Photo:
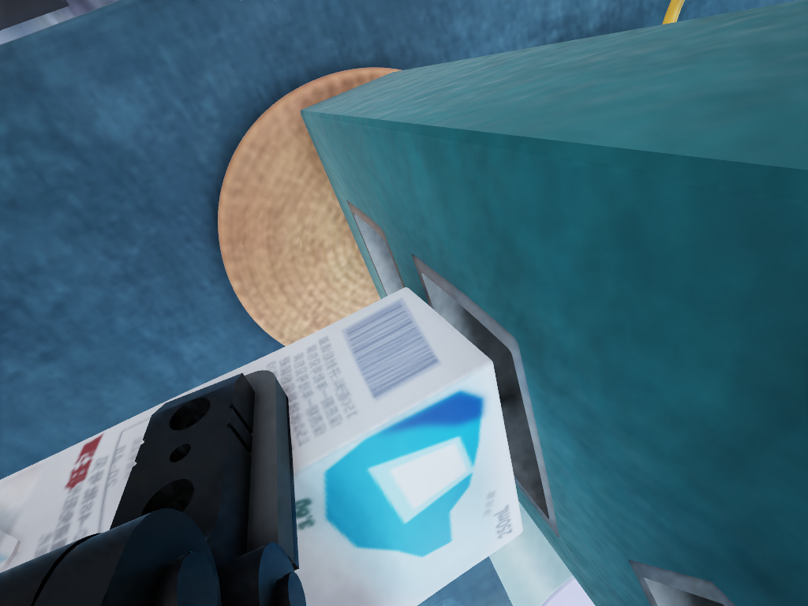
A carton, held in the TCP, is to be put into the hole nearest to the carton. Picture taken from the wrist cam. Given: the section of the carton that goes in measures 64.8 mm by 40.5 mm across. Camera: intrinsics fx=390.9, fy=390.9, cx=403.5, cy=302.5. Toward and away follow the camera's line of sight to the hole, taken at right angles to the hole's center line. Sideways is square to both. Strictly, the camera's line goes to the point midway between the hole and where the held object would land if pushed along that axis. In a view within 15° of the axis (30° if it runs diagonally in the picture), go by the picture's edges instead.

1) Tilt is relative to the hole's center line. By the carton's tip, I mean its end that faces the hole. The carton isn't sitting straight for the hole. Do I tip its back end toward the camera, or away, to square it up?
Away

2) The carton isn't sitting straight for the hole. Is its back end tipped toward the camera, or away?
Toward

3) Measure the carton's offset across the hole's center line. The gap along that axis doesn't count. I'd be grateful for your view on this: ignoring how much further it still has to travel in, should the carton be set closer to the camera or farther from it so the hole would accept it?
closer
